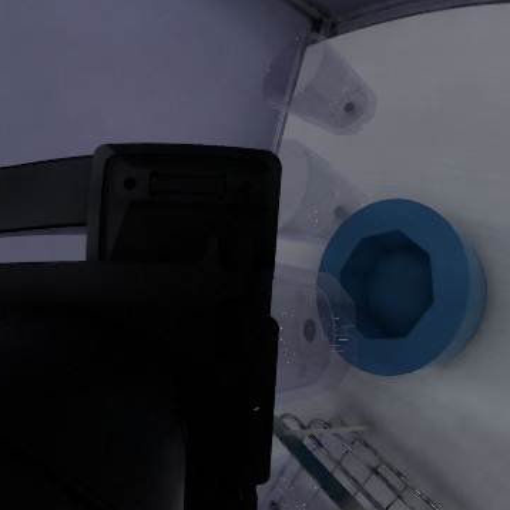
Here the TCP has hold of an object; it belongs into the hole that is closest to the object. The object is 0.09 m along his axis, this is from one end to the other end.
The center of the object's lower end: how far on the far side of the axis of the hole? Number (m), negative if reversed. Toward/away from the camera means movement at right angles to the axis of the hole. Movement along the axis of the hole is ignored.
0.0008
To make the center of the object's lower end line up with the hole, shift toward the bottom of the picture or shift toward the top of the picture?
up
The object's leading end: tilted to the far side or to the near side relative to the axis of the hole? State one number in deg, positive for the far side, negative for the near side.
-14.9
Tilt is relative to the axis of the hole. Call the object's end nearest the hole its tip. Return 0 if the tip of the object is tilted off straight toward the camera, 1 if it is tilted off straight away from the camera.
0
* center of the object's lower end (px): (320, 332)
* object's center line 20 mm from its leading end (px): (288, 333)
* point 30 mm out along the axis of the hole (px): (358, 279)
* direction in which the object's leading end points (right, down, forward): [0.89, 0.00, 0.46]
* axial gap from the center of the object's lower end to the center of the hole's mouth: 0.0587 m
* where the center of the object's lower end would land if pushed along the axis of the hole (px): (376, 333)
